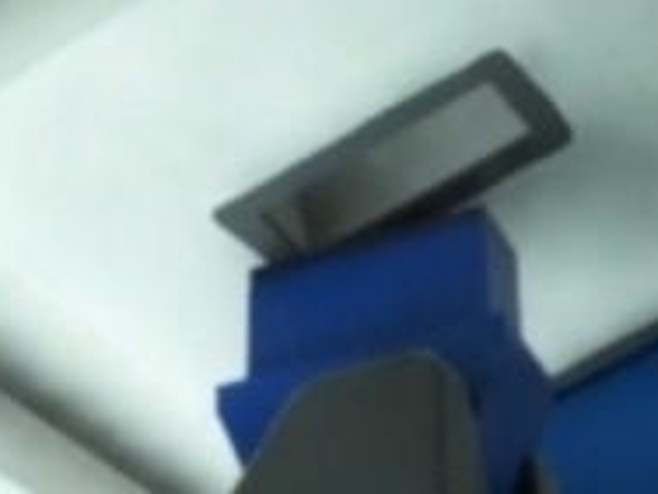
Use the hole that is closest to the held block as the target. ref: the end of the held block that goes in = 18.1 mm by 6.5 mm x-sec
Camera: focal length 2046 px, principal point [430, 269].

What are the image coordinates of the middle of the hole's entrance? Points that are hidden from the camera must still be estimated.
[397, 175]
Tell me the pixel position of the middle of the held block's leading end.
[382, 261]
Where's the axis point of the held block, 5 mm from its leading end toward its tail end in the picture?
[383, 319]
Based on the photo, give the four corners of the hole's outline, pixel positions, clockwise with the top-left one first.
[255, 213], [489, 79], [537, 137], [311, 264]
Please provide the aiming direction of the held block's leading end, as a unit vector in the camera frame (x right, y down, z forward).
[-0.03, -0.81, 0.58]
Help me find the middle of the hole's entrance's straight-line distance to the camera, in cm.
14.5 cm
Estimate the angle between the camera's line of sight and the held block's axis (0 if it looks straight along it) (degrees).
54.4°
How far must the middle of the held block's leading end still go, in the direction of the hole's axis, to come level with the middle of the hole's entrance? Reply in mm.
3.2 mm
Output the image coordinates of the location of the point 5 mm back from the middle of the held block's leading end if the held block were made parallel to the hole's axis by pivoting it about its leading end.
[397, 314]
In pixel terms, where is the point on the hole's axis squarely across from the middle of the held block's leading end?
[406, 208]
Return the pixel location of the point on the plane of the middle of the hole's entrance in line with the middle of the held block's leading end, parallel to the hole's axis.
[373, 228]
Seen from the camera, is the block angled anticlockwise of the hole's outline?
No
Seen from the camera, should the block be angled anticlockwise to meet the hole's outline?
Yes
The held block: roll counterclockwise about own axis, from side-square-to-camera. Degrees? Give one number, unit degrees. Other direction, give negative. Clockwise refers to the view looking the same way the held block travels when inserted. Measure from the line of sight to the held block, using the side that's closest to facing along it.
24.0
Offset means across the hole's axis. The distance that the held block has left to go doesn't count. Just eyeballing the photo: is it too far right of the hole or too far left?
It's too far left.
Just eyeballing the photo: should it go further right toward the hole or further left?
It should go further right.
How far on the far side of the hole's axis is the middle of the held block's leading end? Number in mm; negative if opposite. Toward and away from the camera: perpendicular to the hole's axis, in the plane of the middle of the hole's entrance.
4.8
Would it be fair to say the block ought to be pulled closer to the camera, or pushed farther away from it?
pulled
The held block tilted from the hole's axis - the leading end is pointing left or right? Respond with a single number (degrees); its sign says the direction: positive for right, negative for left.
12.1
